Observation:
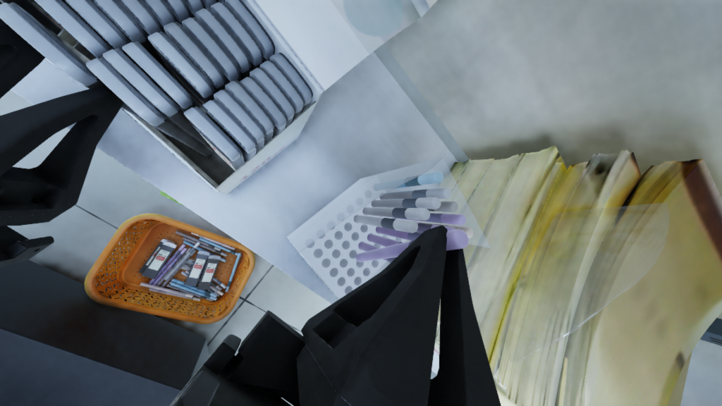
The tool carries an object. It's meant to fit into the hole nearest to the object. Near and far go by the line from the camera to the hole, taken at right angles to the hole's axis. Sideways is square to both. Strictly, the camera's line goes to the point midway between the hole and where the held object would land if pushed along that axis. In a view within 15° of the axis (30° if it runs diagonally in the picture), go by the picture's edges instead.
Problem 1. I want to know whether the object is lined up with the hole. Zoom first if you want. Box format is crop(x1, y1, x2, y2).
crop(300, 220, 400, 320)
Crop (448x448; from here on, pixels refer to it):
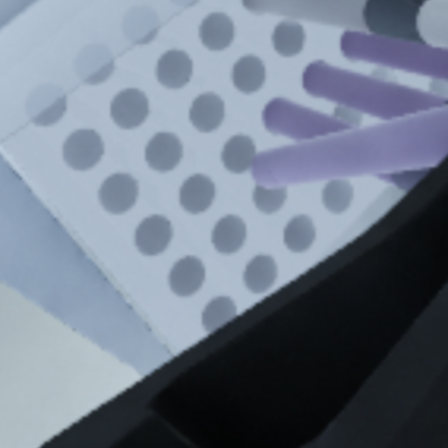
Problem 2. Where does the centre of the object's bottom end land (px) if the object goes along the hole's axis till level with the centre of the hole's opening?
x=240, y=155
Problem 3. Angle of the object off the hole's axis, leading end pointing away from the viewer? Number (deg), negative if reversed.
12
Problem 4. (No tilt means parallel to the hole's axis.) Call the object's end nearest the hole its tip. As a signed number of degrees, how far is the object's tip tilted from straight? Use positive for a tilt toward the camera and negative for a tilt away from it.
-12°
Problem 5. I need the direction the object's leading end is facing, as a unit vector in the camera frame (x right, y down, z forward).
[-0.35, 0.30, 0.89]
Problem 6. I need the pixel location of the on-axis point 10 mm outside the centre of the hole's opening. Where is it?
x=257, y=163
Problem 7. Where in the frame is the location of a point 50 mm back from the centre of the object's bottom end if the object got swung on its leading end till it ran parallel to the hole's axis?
x=382, y=232
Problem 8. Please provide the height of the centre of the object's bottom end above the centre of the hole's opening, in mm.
15 mm
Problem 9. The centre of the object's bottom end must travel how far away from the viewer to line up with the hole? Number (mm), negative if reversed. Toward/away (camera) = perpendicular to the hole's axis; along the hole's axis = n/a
0
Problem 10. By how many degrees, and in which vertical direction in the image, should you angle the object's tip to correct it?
12° up
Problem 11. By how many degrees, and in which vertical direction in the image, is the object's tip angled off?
12° down
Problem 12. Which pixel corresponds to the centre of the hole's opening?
x=240, y=154
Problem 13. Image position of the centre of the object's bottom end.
x=265, y=169
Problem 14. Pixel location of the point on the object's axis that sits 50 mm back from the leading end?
x=360, y=151
